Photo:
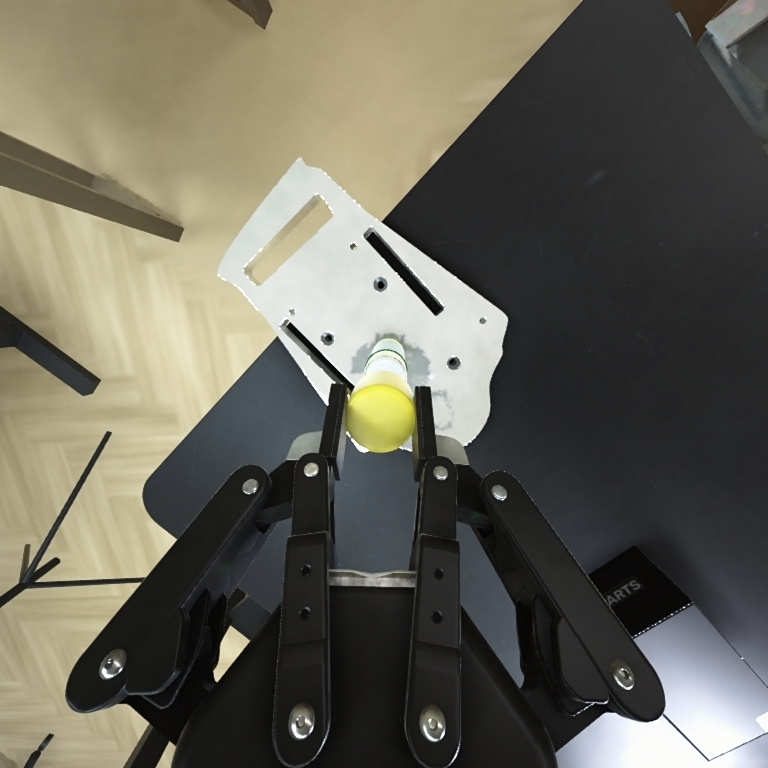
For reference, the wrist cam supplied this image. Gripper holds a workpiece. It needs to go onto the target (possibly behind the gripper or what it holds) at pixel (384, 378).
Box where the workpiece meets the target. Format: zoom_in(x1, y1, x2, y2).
zoom_in(300, 350, 430, 480)
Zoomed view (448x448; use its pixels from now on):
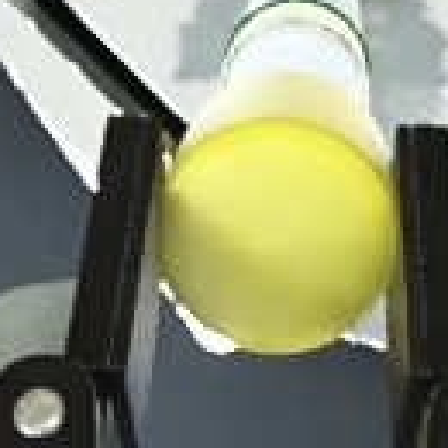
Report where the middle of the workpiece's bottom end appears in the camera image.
[284, 173]
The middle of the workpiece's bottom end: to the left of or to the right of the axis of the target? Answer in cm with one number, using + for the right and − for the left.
-0.04
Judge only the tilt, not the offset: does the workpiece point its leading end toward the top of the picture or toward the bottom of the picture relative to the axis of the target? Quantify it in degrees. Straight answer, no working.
0 degrees
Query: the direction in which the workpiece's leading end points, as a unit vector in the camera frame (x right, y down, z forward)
[0.03, -0.24, 0.97]
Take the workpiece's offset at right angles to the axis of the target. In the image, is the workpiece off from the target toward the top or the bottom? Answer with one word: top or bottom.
bottom
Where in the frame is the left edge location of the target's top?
[222, 97]
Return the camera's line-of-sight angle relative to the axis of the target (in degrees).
12
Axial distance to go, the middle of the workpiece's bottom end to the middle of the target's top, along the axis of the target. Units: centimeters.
Unclear when looking along the axis: about 1.40 to 3.30 cm. A look from the side would settle it.
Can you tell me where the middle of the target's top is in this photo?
[292, 97]
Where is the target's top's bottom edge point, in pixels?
[292, 165]
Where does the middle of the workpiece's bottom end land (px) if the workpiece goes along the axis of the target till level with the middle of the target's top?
[290, 124]
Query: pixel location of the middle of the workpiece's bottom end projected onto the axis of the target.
[286, 141]
